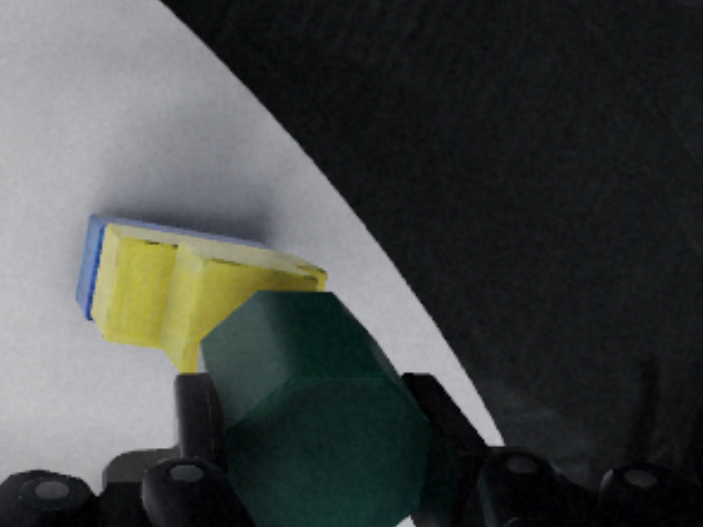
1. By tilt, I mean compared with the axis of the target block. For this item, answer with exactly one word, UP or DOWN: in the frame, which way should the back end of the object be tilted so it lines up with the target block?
UP

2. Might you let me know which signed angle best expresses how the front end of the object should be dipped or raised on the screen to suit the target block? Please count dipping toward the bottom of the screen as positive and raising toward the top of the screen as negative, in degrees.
+8°

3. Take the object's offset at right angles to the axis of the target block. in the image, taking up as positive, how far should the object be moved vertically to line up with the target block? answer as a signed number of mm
+1.5 mm

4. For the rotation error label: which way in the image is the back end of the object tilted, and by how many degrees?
Left, 9°

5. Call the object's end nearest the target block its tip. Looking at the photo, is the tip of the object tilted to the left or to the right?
To the right.

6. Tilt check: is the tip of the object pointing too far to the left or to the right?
right

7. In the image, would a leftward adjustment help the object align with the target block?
No
